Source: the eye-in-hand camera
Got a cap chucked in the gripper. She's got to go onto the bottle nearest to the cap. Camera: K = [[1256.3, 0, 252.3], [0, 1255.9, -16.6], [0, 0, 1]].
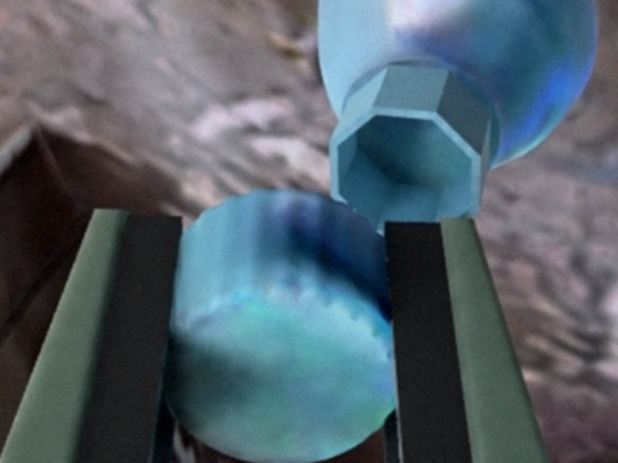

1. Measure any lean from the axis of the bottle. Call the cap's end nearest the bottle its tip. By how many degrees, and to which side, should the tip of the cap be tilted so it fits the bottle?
14° to the right
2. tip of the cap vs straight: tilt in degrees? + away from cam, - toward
-3°
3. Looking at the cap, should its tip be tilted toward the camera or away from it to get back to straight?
away
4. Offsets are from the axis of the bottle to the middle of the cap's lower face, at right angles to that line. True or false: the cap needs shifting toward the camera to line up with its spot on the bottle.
False
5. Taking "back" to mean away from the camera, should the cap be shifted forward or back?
back
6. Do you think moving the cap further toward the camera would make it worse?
Yes
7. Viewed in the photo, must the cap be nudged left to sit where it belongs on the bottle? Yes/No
No
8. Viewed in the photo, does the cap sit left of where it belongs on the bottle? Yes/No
Yes
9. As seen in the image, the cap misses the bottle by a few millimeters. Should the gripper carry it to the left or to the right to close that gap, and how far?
To the right, 11.5 mm
